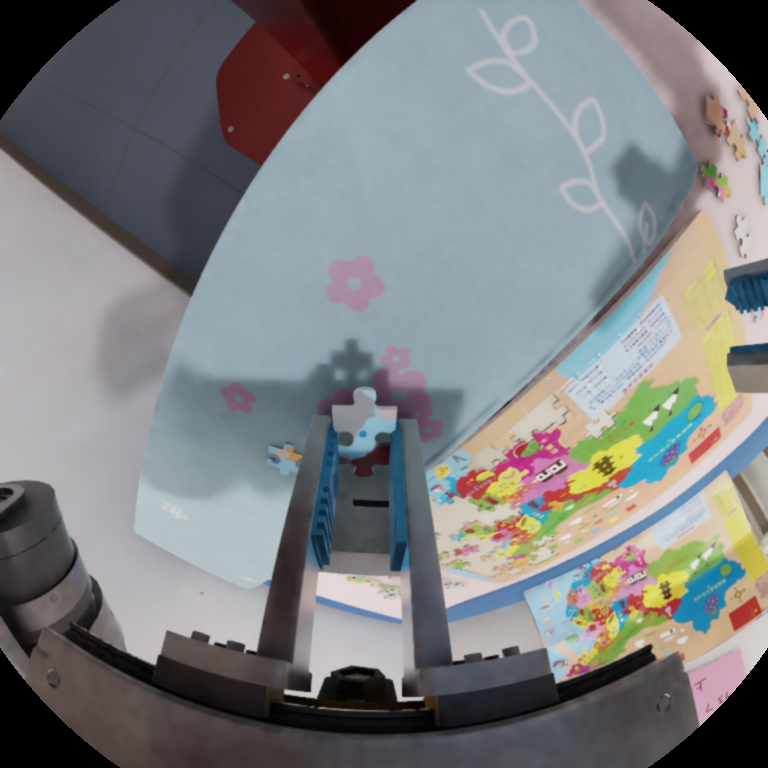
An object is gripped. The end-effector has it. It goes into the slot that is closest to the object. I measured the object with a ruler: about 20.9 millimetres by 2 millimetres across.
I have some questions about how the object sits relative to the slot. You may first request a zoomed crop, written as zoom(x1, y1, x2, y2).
zoom(250, 340, 450, 540)
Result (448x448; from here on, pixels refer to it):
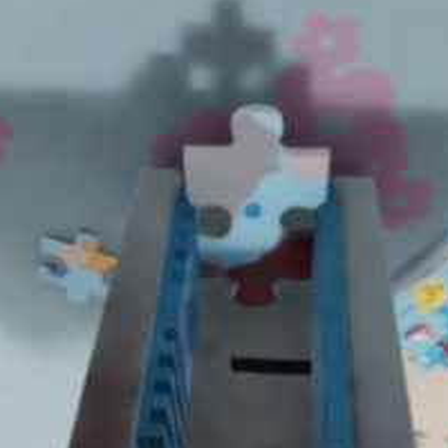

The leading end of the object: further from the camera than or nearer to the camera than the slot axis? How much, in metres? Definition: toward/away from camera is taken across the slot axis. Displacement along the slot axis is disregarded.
Nearer, 0.002 m

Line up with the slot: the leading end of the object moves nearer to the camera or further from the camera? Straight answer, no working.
Further

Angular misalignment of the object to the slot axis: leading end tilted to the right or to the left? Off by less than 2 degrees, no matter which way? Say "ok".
ok
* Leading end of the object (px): [254, 304]
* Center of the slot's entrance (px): [286, 367]
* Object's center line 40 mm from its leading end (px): [257, 119]
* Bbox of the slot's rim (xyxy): [229, 357, 342, 376]
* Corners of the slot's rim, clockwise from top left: [231, 357], [342, 361], [342, 376], [229, 371]
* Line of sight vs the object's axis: 39 degrees
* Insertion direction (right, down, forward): [-0.04, 0.82, 0.58]
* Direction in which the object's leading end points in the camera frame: [-0.05, 0.83, 0.56]
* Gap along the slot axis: 0.022 m
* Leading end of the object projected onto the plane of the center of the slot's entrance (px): [255, 373]
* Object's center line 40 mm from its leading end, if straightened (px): [254, 122]
